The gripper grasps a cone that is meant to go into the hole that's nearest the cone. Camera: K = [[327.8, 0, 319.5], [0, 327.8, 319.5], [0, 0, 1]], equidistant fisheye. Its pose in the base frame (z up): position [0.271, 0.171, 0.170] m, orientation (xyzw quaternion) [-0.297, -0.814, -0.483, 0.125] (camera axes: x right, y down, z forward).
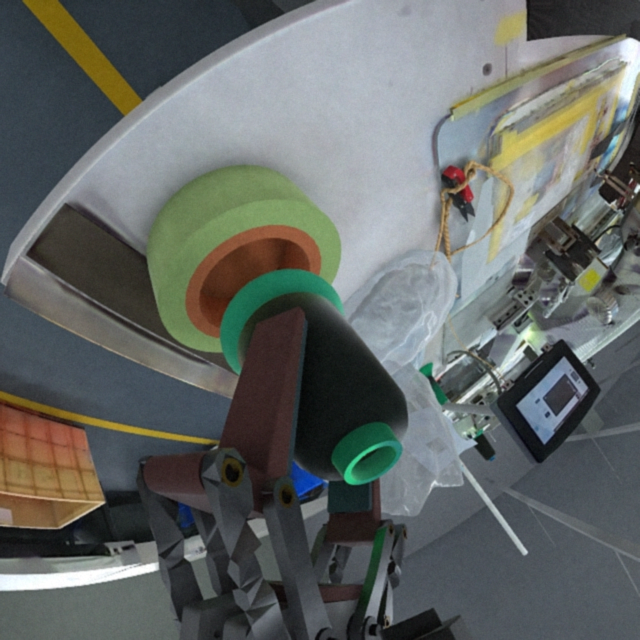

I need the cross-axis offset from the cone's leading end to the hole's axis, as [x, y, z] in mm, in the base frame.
[0.2, -4.3, 0.0]
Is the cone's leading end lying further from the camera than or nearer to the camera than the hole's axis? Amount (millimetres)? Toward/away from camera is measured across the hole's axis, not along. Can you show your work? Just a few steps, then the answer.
Leading end at (283, 330), hole at (256, 288)
Gap along the axis ≈ 31.7 mm
Pushed straight in, it lands at (260, 291)
Its miss has a component of 4.5 px further from the camera
Scale that way ≈ 1.09 px/mm
Offset = 4.5 / 1.09 = 4.1 mm
Answer: 4.1 mm further
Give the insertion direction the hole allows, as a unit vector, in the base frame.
[0.00, 0.00, -1.00]
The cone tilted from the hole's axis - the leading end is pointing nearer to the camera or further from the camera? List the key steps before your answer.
If it were straight, the cone would be seen about 58° from end-on
It's seen about 34° from end-on
Its back end leans 58 - 34 = 24° nearer to the camera, so its leading end points further from the camera
Answer: further
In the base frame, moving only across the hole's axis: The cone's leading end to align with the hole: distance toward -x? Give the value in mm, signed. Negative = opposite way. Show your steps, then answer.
Move to the right ≈ -1.2 mm, along [-0.97, 0.23, 0.00]
Move further from the camera ≈ -4.1 mm, along [0.23, 0.97, 0.00]
x: -1.2 × -0.97 + -4.1 × 0.23 = 0.2 mm
Answer: -0.2
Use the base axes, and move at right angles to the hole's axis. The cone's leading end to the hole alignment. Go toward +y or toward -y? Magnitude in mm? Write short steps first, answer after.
Move to the right ≈ -1.2 mm, along [-0.97, 0.23, 0.00]
Move further from the camera ≈ -4.1 mm, along [0.23, 0.97, 0.00]
y: -1.2 × 0.23 + -4.1 × 0.97 = -4.3 mm
Answer: 4.3 mm -y
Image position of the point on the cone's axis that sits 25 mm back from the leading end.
(299, 356)
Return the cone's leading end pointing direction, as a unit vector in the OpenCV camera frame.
[-0.38, -0.46, 0.80]
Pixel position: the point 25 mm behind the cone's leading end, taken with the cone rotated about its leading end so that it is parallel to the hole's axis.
(305, 367)
